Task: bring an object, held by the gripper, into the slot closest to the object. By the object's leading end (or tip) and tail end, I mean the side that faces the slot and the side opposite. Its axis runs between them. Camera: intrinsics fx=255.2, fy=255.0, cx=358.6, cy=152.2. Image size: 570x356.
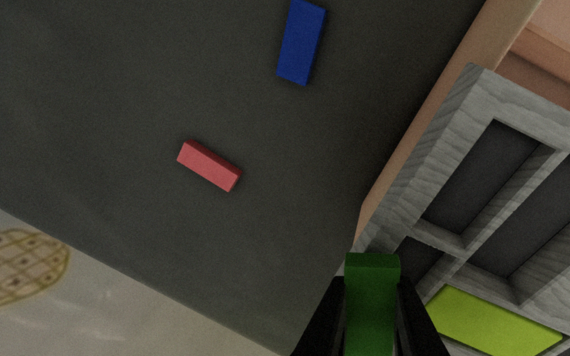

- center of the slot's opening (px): x=402, y=283
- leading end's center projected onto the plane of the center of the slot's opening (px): x=370, y=281
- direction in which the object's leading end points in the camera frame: [0.01, -0.30, 0.95]
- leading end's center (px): x=369, y=298
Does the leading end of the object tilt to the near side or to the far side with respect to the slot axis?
far side
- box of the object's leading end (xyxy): [343, 251, 398, 340]
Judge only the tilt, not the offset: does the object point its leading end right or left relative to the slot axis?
left
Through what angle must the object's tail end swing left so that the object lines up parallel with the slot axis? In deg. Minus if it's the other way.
6
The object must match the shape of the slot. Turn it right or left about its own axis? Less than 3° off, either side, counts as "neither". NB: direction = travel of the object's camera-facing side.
right
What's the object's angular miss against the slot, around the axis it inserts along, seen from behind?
23 degrees counterclockwise
